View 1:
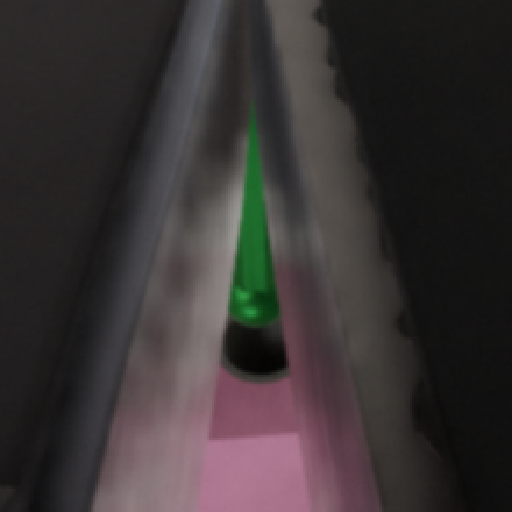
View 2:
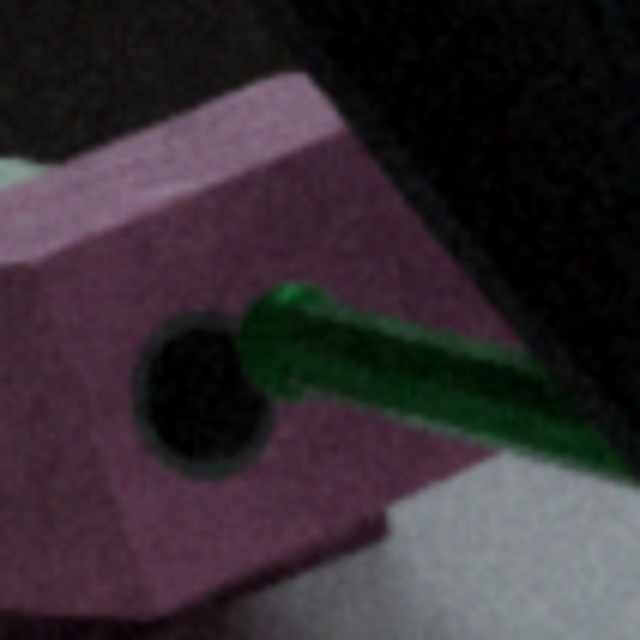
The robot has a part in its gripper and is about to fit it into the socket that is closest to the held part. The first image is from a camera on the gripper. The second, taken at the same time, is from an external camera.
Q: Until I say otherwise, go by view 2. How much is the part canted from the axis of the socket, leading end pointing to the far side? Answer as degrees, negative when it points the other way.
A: -2
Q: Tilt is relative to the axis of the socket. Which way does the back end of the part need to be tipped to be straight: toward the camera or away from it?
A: The back end needs to be tipped toward the camera.
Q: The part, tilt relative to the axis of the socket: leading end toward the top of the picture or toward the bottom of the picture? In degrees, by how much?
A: Up, 9°
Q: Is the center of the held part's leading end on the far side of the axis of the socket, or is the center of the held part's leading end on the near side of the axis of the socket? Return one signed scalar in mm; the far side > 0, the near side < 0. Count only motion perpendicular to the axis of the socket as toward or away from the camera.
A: -0.5
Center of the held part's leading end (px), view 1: (257, 318)
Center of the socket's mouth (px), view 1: (261, 342)
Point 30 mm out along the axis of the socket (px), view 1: (250, 74)
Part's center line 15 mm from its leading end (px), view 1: (252, 162)
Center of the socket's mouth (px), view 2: (206, 395)
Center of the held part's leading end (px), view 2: (263, 333)
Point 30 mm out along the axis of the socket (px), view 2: (549, 387)
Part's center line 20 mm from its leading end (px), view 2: (510, 400)
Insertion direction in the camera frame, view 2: [-0.56, -0.06, 0.83]
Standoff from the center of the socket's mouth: 6.7 mm
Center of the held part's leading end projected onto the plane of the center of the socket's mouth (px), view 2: (194, 336)
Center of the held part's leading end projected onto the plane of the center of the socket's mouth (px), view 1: (259, 370)
